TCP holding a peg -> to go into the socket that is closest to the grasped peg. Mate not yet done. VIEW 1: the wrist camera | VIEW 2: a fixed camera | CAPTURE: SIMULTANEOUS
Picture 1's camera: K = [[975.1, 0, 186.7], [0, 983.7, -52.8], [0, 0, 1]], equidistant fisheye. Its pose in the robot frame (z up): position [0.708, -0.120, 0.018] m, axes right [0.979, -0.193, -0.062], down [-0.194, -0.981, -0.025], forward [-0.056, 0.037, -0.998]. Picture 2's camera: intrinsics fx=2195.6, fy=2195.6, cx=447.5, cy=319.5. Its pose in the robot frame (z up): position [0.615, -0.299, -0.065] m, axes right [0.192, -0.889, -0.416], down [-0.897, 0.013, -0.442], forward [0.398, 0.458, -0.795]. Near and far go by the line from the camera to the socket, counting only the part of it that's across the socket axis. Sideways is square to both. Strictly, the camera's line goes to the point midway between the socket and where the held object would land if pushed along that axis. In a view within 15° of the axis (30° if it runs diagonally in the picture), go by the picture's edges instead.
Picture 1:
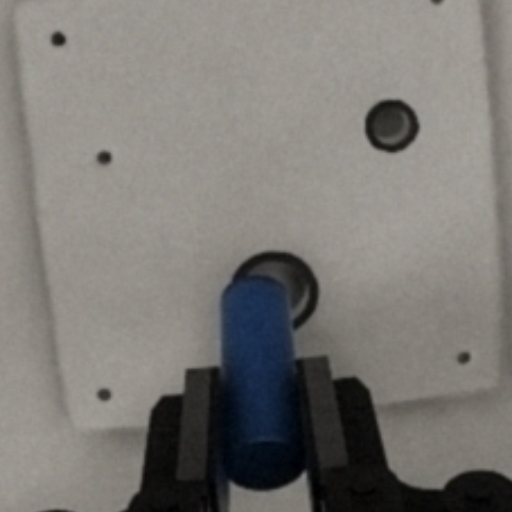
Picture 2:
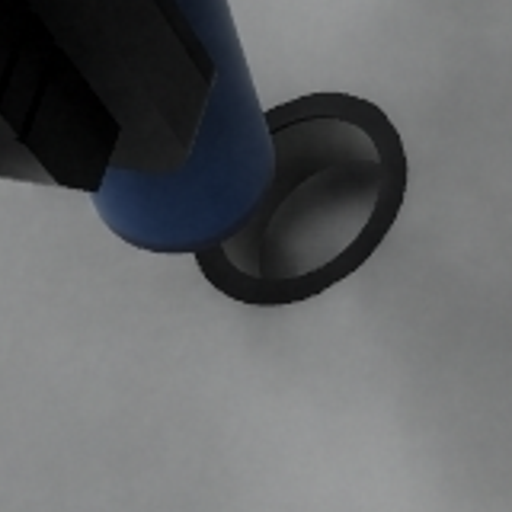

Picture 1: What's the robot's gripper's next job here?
Tilt the peg's rear end 21.0 deg to the near side, pivoting on its leading end. Shift the peg 0.0047 m right and 0.0029 m to the far side. Then slide it straight in.
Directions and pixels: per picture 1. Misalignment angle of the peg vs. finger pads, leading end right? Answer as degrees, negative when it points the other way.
-0.1
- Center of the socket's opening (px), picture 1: (274, 294)
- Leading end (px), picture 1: (254, 300)
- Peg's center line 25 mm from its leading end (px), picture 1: (259, 376)
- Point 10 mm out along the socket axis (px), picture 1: (275, 307)
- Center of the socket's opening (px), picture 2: (297, 196)
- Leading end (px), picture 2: (182, 171)
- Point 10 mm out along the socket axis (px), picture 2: (242, 139)
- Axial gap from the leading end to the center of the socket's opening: 0.0123 m
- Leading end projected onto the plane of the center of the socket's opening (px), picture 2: (253, 239)
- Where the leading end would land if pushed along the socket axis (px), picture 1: (254, 284)
